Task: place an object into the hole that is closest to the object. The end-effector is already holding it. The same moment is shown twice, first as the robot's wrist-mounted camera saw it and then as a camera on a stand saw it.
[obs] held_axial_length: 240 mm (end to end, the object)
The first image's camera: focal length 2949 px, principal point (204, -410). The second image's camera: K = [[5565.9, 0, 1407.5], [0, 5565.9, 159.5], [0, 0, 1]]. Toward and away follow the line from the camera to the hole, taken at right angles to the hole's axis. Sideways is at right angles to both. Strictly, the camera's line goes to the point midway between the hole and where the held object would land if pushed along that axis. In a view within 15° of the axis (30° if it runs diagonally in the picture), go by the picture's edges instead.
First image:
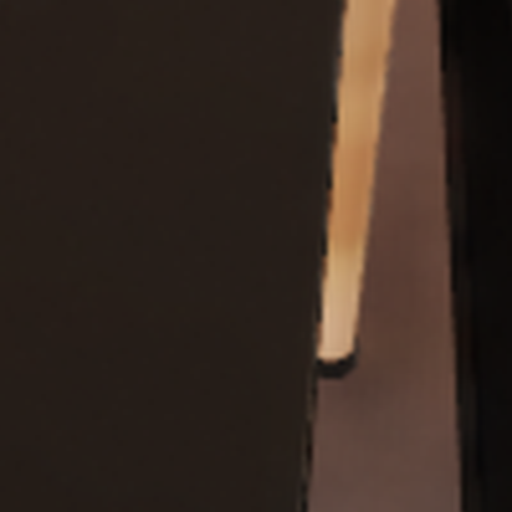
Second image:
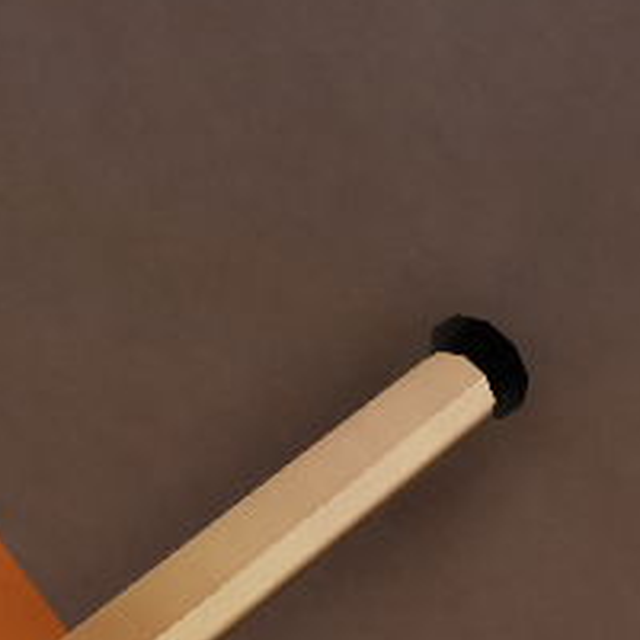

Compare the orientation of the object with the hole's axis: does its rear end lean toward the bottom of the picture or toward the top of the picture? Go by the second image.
up
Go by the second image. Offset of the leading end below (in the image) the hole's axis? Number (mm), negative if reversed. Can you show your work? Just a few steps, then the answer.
Leading end at (455, 392), hole at (478, 367)
Gap along the axis ≈ 1.8 mm
Pushed straight in, it lands at (477, 373)
Its miss has a component of 4.3 px toward the bottom of the picture
Scale that way ≈ 22.83 px/mm
Offset = 4.3 / 22.83 = 0.2 mm
Final answer: 0.2
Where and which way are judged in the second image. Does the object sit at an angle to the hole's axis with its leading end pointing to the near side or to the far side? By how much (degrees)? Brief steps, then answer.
If it were straight, the object would be seen about 46° from end-on
It's seen about 43° from end-on
Its rear end leans 46 - 43 = 3° to the near side, so its leading end points to the far side
Final answer: far side, 3°
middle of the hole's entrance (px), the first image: (329, 349)
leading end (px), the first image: (332, 336)
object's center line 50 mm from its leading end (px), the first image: (354, 75)
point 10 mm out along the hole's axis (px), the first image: (336, 298)
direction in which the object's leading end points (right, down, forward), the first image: [0.01, 0.56, 0.83]
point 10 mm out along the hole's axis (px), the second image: (350, 478)
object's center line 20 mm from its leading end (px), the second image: (191, 603)
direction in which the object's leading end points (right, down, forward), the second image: [0.40, -0.40, 0.83]
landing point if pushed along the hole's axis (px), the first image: (331, 345)
